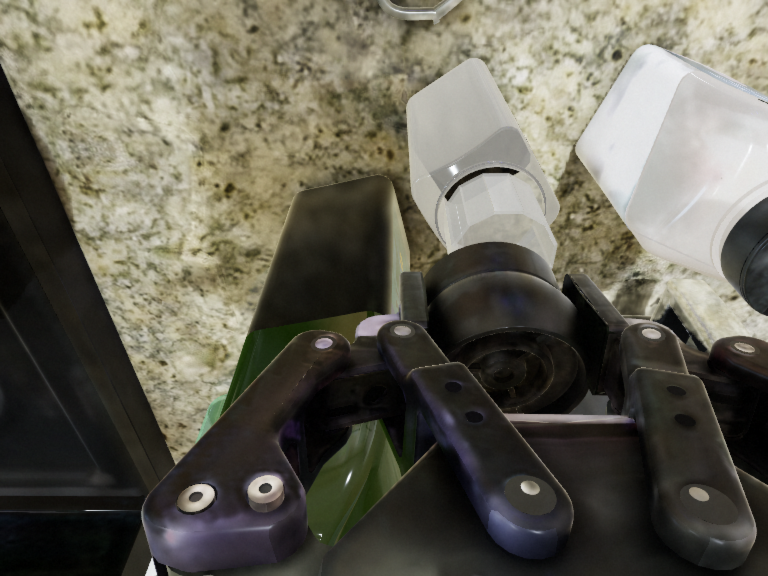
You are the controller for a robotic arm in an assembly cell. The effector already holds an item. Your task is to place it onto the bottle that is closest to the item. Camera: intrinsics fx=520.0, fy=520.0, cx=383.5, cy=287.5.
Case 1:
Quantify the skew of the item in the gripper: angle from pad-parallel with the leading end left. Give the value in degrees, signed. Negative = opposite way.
1
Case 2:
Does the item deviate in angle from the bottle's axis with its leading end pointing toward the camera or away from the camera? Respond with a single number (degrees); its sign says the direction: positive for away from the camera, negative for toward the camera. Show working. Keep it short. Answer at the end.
If it were straight, the item would be seen about 39° from end-on
It's seen about 41° from end-on
Its rear end leans 41 - 39 = 2° away from the camera, so its leading end points toward the camera
Answer: -2
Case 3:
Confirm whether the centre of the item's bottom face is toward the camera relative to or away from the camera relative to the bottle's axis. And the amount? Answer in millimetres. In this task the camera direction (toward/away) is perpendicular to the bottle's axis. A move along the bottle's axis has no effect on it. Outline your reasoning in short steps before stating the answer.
Leading end at (485, 298), bottle at (502, 256)
Gap along the axis ≈ 28.6 mm
Pushed straight on, it lands at (475, 252)
Its miss has a component of 11.3 px toward the camera
Scale that way ≈ 2.13 px/mm
Offset = 11.3 / 2.13 = 5.3 mm
Answer: 5.3 mm toward
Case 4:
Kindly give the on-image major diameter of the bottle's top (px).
107
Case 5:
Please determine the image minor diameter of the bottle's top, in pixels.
85
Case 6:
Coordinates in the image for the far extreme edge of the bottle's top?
(512, 296)
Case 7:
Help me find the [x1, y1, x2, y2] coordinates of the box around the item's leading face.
[416, 240, 555, 347]
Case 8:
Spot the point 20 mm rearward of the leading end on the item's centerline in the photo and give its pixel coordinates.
(495, 340)
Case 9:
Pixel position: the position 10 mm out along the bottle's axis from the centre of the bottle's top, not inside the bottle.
(507, 271)
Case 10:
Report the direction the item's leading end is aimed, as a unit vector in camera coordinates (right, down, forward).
[0.00, -0.63, 0.78]
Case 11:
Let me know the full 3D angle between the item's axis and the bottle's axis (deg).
2
